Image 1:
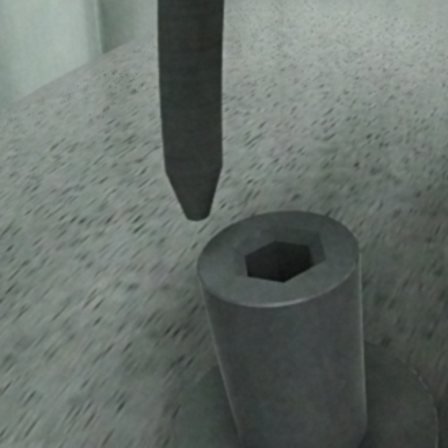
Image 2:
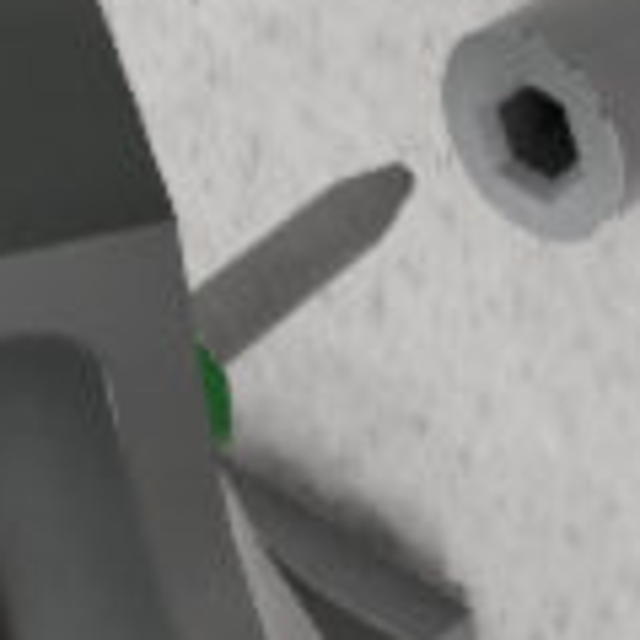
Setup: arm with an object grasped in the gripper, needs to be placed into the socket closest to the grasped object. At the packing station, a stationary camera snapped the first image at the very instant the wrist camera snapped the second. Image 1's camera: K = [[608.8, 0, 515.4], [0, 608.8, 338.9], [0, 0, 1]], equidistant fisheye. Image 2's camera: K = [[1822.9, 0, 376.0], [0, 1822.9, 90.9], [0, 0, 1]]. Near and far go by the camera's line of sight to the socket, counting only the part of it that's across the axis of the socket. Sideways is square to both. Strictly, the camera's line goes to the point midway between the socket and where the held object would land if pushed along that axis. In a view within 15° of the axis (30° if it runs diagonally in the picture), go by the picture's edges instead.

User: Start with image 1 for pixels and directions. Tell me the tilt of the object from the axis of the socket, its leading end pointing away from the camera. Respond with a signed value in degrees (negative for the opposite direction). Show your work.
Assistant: If it were straight, the object would be seen about 61° from end-on
It's seen about 57° from end-on
Its back end leans 61 - 57 = 4° closer to the camera, so its leading end points farther from the camera
=> 4
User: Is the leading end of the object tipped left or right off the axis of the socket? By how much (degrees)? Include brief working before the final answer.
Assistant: Leading end at (197, 215)
20 mm back along its center line: (190, 58)
If it were straight, that would be at (177, 56)
The difference has a component of 13.6 px right
At about 9.22 px/mm, that's 13.6 / 9.22 = 1.5 mm
Its back end leans asin(1.5 / 20) = 4° that way, so its leading end points left
=> left, 4°
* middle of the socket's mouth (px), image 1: (277, 251)
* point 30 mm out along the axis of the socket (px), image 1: (263, 22)
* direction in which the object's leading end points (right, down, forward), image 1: [-0.23, 0.70, 0.67]
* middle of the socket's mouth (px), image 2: (526, 137)
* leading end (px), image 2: (404, 174)
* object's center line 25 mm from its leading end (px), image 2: (221, 319)
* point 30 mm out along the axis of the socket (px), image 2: (286, 288)
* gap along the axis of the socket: 7.5 mm
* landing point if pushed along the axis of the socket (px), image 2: (458, 141)
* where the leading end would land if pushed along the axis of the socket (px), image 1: (207, 266)
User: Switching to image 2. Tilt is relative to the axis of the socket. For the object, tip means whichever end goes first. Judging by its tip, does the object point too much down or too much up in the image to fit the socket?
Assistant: up
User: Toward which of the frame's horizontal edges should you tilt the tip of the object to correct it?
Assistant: Toward the bottom edge
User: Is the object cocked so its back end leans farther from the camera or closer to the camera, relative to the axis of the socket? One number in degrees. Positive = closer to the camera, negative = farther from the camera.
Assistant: 3
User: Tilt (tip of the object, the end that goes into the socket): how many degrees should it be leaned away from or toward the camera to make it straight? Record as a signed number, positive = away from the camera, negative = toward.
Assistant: -3°
